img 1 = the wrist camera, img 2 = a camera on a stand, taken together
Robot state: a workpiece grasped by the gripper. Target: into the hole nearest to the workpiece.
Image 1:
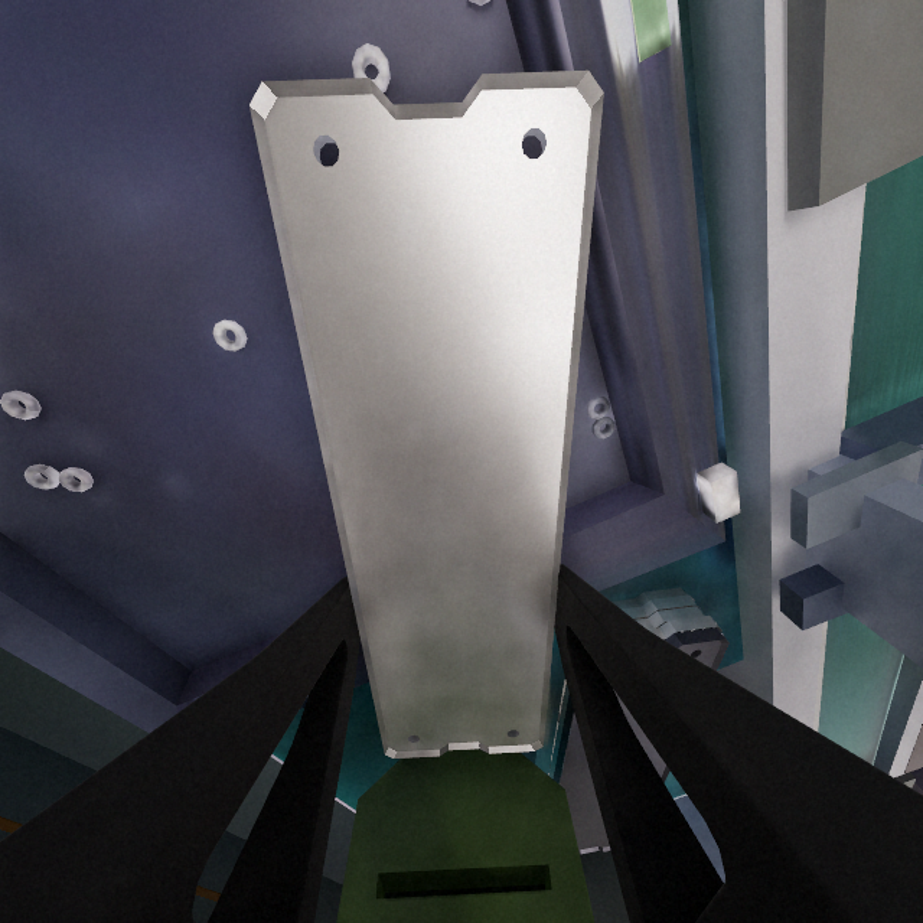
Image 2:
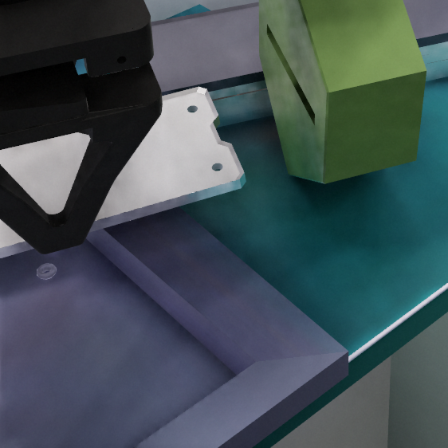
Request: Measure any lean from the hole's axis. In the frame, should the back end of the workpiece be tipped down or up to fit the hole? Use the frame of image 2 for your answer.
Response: up
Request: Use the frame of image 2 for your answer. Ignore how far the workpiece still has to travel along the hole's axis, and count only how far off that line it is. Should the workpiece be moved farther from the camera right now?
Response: No
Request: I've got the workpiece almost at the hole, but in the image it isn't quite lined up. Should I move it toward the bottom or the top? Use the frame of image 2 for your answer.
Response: top
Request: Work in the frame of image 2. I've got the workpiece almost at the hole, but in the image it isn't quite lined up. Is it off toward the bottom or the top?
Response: bottom
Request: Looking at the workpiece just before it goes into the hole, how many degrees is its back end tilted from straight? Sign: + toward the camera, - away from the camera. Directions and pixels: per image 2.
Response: -2°
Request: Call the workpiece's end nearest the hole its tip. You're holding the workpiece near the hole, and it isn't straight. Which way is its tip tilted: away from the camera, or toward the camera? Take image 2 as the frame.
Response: toward
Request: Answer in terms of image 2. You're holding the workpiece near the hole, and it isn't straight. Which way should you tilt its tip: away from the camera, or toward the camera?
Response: away
